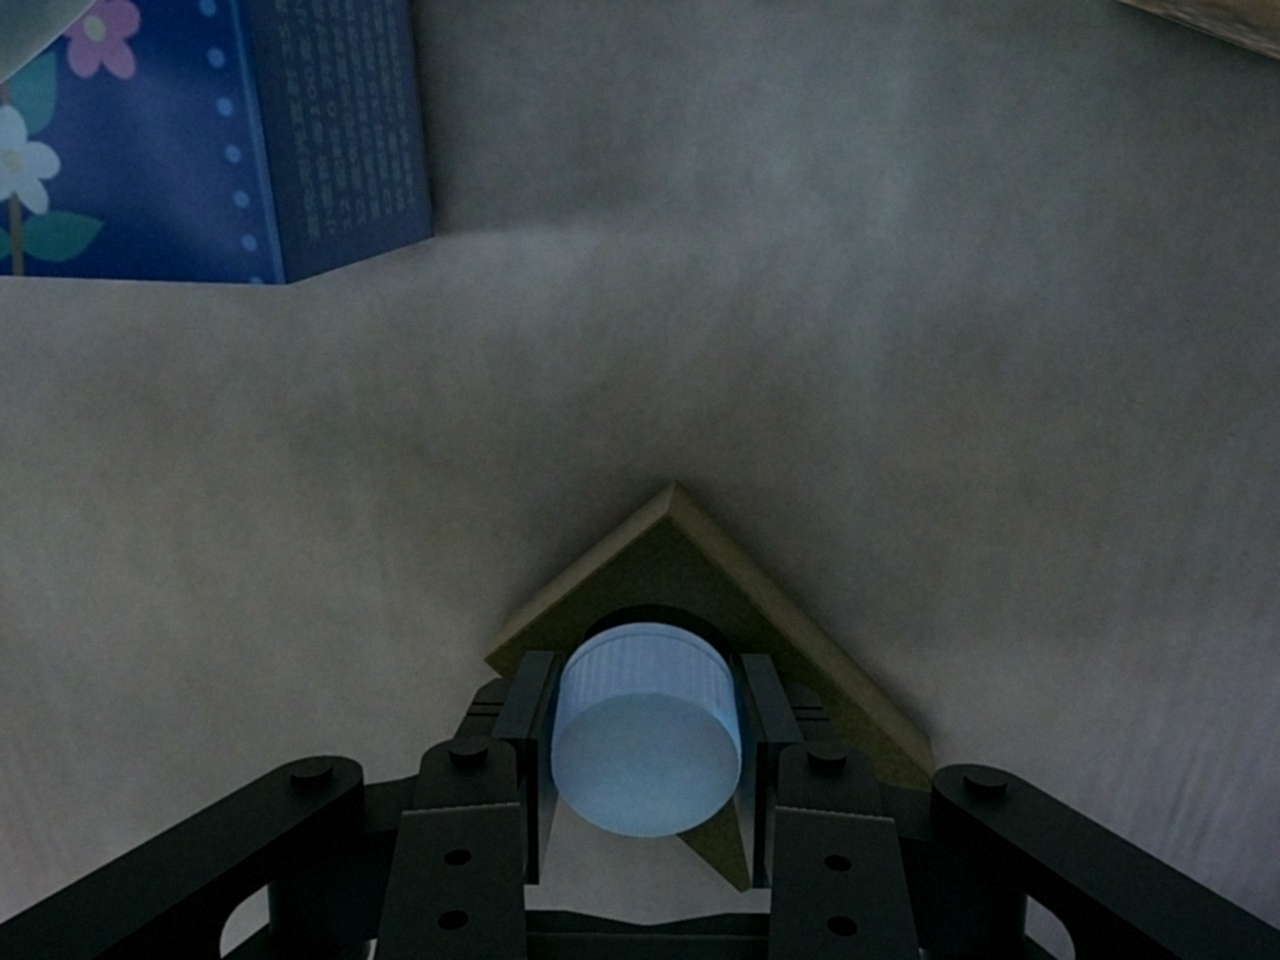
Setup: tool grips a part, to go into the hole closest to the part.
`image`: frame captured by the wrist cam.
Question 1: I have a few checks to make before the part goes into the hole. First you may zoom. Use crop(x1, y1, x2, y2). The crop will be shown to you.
crop(510, 410, 900, 800)
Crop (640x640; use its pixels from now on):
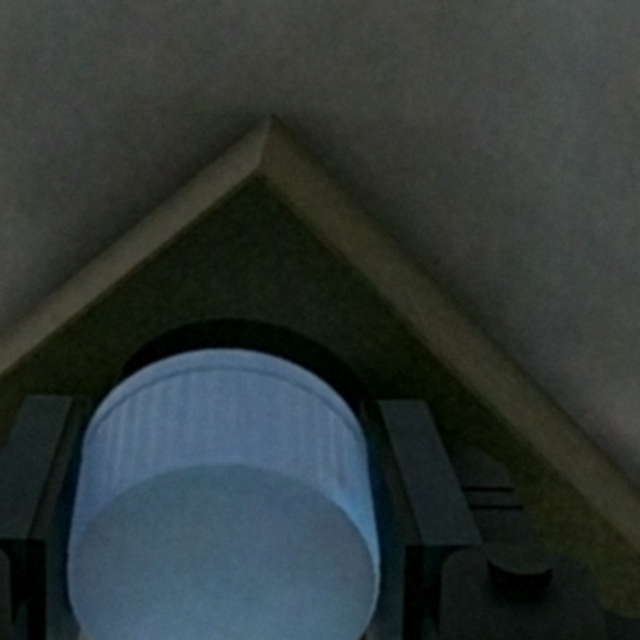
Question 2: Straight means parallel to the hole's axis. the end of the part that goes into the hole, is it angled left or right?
left
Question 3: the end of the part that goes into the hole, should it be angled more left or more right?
right
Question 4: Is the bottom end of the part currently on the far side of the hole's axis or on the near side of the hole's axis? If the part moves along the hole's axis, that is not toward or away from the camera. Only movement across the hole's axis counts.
near side
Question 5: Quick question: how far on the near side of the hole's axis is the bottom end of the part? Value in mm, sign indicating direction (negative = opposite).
+5
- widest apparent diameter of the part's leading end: 288 px
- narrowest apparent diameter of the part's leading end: 232 px
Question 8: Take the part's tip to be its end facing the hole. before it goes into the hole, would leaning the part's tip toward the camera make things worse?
no
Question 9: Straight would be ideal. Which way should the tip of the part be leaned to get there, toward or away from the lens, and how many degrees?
Toward the lens, 2°
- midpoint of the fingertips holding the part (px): [224, 507]
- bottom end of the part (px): [224, 469]
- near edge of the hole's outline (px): [270, 323]
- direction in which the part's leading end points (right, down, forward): [0.01, -0.41, 0.91]
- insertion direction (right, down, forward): [0.16, -0.41, 0.90]
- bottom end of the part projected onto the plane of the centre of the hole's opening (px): [240, 401]
